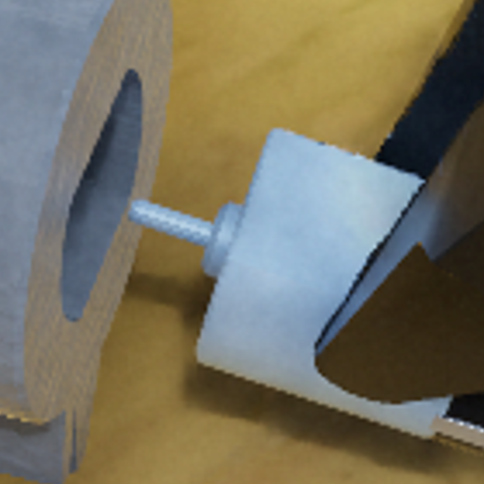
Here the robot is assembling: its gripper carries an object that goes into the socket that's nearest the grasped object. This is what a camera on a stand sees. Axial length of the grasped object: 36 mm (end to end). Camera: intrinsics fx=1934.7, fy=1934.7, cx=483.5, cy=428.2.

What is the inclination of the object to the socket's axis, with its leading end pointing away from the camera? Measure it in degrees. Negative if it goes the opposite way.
-7
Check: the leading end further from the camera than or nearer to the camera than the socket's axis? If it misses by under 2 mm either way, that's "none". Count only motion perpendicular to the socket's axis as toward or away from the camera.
none
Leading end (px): (131, 208)
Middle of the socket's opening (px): (103, 196)
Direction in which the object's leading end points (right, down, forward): [-0.94, -0.31, -0.12]
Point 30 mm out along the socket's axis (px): (464, 290)
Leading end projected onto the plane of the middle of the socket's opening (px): (102, 201)
